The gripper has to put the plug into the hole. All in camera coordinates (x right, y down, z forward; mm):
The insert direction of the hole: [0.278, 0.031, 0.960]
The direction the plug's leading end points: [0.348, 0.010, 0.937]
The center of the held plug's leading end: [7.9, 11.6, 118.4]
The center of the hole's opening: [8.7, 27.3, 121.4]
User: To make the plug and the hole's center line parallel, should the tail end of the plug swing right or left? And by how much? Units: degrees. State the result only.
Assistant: 4° right
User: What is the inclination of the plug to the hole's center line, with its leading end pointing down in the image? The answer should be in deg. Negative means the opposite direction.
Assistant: -1
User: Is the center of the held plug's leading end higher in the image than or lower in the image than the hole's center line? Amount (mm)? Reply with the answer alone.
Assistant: 15.5 mm higher
